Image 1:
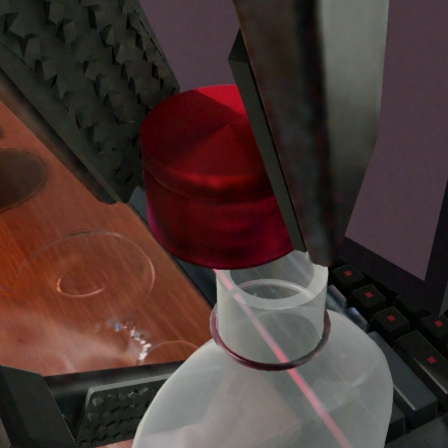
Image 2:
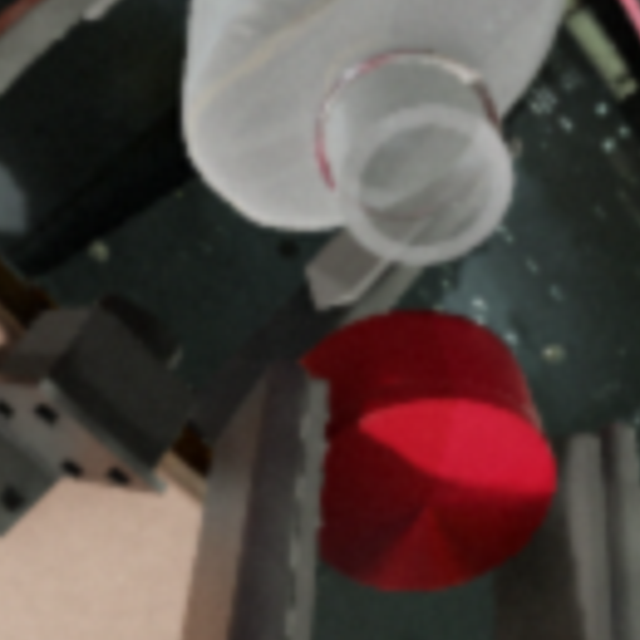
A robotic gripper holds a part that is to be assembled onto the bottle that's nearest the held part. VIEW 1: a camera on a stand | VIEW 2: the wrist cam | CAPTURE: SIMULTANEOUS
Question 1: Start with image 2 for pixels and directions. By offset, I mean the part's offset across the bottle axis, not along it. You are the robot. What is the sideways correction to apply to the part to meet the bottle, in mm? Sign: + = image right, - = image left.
+11.5 mm

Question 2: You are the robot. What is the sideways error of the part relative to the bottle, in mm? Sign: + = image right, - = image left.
-11.5 mm

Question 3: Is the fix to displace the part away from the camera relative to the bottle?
No
